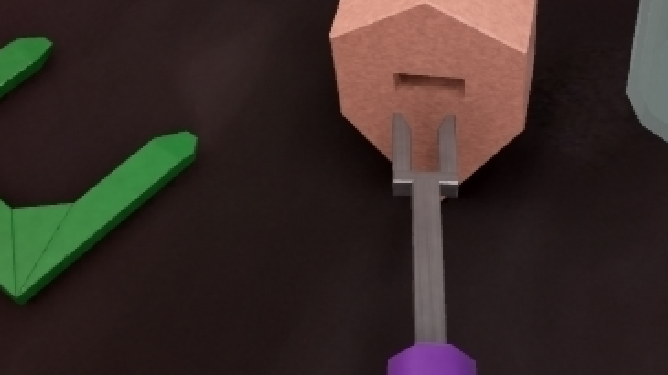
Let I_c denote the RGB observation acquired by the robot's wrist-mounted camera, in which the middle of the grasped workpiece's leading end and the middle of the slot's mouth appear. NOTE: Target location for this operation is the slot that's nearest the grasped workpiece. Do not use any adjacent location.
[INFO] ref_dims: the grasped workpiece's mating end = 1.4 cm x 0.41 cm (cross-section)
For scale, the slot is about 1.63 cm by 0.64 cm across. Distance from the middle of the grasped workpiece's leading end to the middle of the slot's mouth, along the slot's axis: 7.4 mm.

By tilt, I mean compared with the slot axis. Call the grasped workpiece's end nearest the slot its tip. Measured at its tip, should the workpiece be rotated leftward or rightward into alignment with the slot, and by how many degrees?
Rightward, 9°
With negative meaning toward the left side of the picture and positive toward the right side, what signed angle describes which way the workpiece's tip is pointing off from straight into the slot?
-9°
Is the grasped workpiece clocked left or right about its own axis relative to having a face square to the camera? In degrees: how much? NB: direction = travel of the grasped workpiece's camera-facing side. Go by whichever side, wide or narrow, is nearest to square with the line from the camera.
right, 5 degrees
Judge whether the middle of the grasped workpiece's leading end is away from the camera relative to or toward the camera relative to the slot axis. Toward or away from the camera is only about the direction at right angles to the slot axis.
away
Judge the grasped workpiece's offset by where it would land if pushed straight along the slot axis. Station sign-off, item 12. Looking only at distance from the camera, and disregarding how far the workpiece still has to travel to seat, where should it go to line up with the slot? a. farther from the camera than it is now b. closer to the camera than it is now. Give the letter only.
b
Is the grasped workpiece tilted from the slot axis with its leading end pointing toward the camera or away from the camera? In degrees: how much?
away, 8 degrees
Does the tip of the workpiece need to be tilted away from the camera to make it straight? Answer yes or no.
no
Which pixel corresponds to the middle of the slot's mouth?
(429, 85)
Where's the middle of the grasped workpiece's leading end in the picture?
(423, 120)
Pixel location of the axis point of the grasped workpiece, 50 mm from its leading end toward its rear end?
(428, 289)
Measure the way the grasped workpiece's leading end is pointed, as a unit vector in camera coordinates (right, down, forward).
[-0.03, -0.73, 0.68]
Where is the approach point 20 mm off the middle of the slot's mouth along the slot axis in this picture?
(415, 151)
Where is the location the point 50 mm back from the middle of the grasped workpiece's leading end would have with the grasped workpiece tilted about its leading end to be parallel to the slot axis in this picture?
(385, 303)
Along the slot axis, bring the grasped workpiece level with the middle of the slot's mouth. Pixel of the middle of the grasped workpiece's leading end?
(428, 96)
